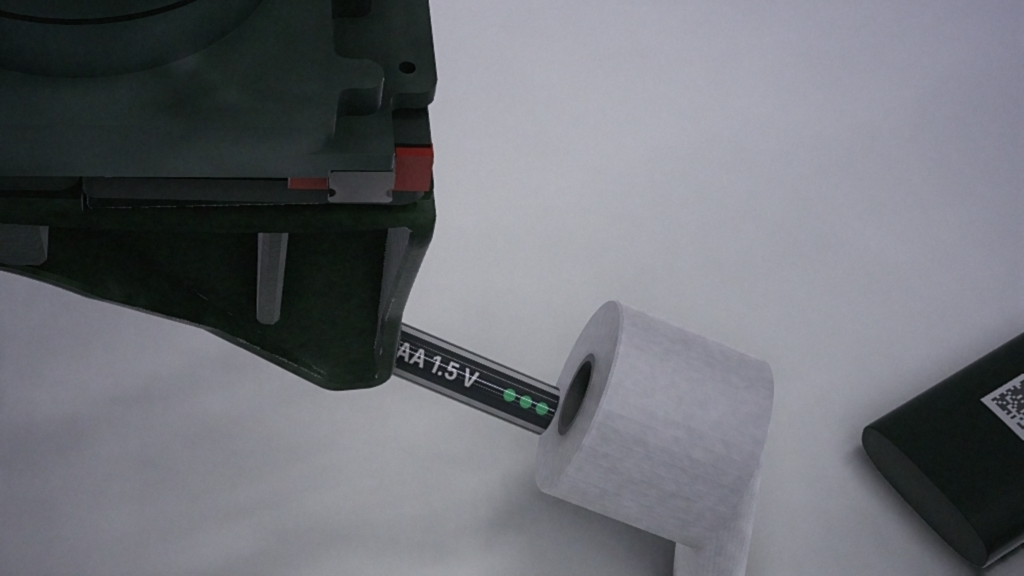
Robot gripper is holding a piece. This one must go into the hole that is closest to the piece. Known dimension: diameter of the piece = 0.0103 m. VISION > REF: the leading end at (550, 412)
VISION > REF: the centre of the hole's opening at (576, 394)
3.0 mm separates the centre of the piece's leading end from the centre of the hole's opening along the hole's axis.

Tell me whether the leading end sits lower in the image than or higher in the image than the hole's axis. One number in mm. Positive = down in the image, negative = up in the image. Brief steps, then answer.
Leading end at (550, 412), hole at (576, 394)
Gap along the axis ≈ 3.0 mm
Pushed straight in, it lands at (564, 417)
Its miss has a component of 26.3 px down in the image
Scale that way ≈ 5.09 px/mm
Offset = 26.3 / 5.09 = 5.2 mm
Answer: 5.2

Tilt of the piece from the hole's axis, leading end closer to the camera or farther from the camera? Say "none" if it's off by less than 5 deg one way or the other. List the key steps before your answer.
If it were straight, the piece would be seen about 77° from end-on
It's seen about 74° from end-on
Its rear end leans 77 - 74 = 3° closer to the camera, so its leading end points farther from the camera
Answer: none

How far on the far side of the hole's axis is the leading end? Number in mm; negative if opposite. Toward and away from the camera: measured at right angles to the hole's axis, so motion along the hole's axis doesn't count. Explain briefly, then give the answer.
Leading end at (550, 412), hole at (576, 394)
Gap along the axis ≈ 3.0 mm
Pushed straight in, it lands at (564, 417)
Its miss has a component of 2.8 px farther from the camera
Scale that way ≈ 1.19 px/mm
Offset = 2.8 / 1.19 = 2.4 mm
Answer: 2.4

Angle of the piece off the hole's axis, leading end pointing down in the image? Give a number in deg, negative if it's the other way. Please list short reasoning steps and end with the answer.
Leading end at (550, 412)
30 mm back along its center line: (412, 354)
If it were straight, that would be at (409, 358)
The difference has a component of 4.0 px up in the image
At about 5.17 px/mm, that's 4.0 / 5.17 = 0.8 mm
Its rear end leans asin(0.8 / 30) = 2° that way, so its leading end points down in the image
Answer: 2
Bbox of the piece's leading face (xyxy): [538, 388, 562, 436]
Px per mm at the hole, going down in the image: 5.1
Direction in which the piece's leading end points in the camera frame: [0.90, 0.39, 0.22]
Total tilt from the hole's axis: 3 deg
